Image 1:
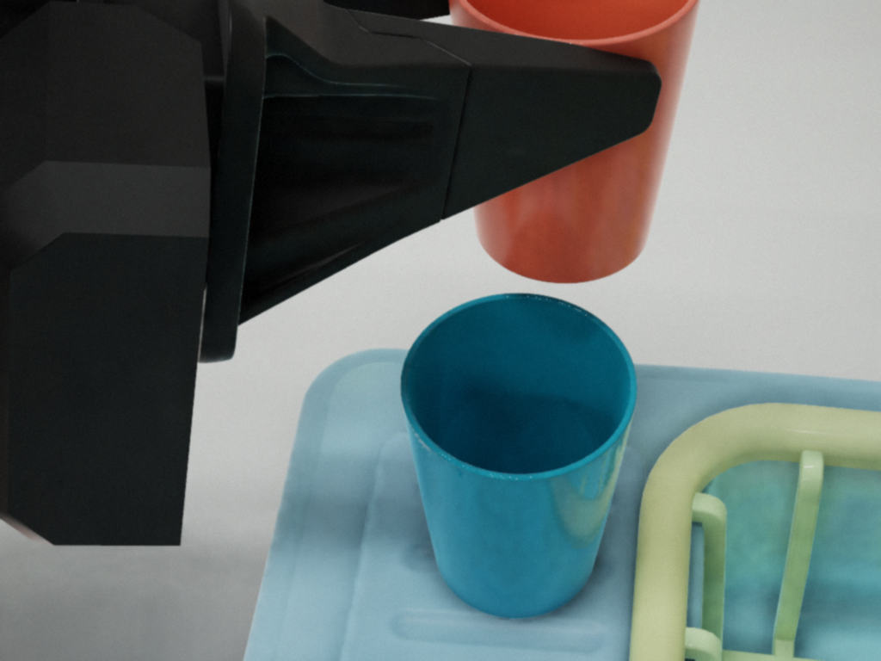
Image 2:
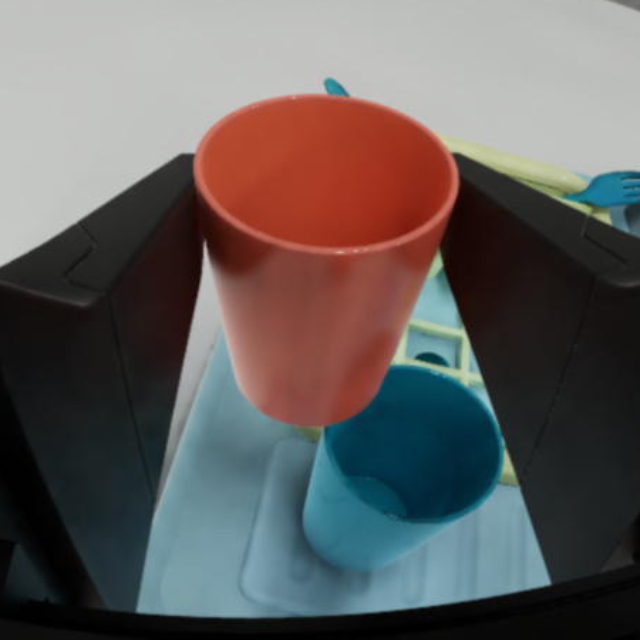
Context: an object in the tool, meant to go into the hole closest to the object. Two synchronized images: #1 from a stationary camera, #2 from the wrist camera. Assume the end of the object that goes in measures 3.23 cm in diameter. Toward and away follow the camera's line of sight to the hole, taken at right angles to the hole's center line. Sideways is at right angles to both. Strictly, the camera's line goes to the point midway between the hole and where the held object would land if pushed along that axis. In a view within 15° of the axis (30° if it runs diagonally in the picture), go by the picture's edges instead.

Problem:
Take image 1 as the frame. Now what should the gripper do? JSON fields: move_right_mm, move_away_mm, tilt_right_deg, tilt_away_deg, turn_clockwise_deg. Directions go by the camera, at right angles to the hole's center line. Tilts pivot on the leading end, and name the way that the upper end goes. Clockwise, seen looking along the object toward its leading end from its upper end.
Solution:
{"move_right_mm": -6.8, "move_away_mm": -26.8, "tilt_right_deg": -1, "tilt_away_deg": -8, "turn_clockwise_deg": 0}
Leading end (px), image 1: [561, 228]
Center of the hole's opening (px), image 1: [518, 382]
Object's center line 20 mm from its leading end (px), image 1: [566, 137]
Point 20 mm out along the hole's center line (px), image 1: [519, 307]
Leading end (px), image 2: [308, 366]
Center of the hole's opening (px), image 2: [417, 438]
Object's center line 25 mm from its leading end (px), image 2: [316, 285]
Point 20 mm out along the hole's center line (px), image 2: [448, 391]
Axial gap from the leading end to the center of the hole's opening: 10 mm
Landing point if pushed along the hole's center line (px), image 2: [299, 391]
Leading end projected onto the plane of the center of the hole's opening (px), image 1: [560, 266]
